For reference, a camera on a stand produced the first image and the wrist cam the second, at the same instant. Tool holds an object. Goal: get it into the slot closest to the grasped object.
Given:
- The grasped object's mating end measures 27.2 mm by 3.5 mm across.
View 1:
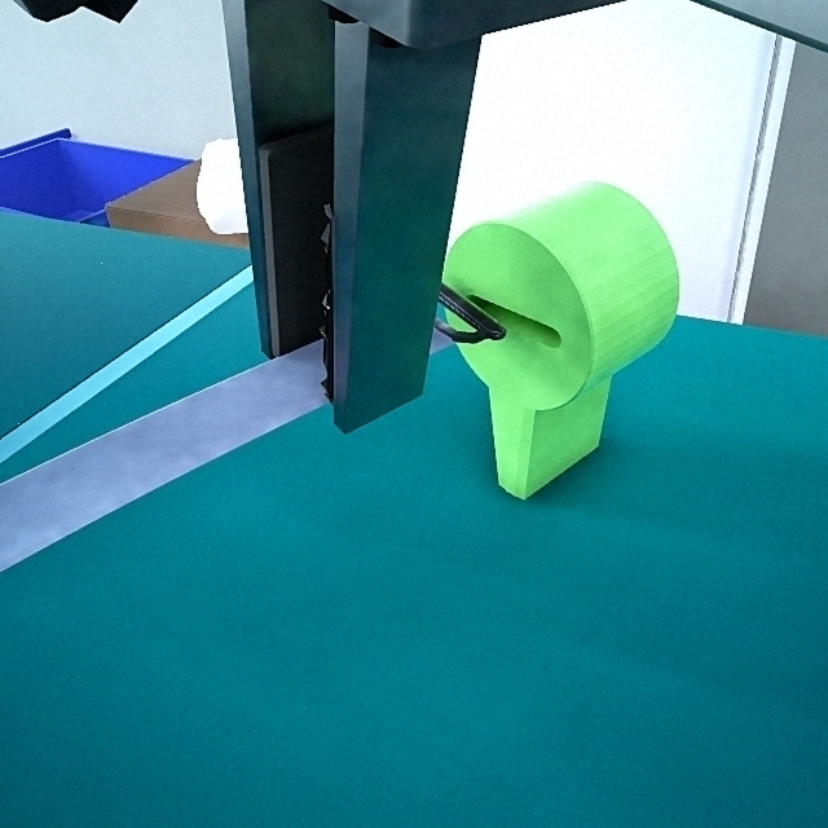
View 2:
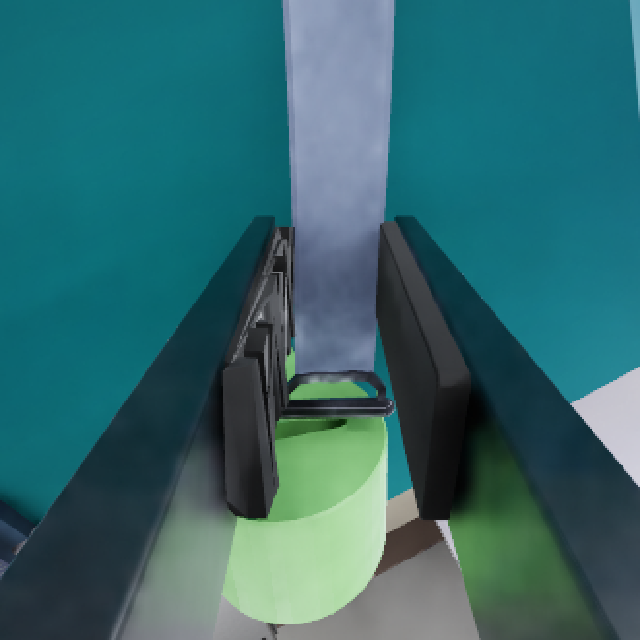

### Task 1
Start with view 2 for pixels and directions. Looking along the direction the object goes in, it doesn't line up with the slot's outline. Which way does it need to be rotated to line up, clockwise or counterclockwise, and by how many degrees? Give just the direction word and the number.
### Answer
counterclockwise 13
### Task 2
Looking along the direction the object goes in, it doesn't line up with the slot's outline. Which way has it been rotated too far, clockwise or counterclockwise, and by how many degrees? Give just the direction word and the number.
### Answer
clockwise 13
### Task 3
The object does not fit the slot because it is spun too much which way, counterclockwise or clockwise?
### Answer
clockwise
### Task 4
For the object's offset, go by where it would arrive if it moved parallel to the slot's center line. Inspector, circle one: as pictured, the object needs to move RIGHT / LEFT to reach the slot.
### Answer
Left
